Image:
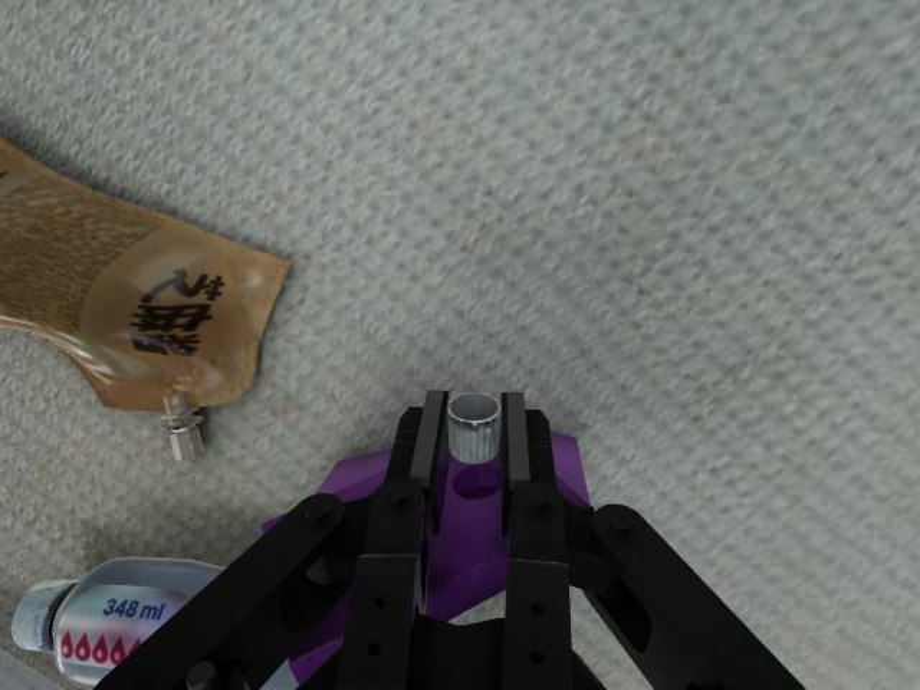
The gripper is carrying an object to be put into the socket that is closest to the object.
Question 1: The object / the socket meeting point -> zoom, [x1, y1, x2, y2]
[390, 360, 590, 560]
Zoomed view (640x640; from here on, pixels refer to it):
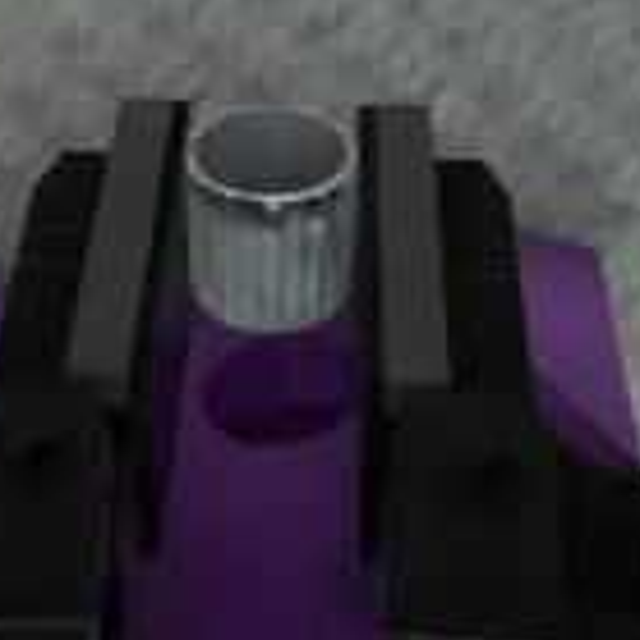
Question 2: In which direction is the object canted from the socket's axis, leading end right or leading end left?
left
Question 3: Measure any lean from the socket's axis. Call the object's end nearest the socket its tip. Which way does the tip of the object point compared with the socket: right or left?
Left
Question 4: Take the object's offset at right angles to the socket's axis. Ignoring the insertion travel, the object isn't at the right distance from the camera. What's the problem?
It's too close to the camera.
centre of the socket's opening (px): (282, 386)
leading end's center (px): (271, 287)
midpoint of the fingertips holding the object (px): (272, 221)
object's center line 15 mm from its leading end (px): (270, 157)
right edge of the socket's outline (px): (363, 368)
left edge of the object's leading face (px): (191, 294)
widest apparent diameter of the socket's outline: 166 px
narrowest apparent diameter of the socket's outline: 108 px
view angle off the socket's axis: 50°
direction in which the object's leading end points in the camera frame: [0.02, 0.88, 0.47]
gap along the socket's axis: 16.1 mm
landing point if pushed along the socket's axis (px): (299, 415)
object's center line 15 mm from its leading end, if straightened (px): (242, 157)
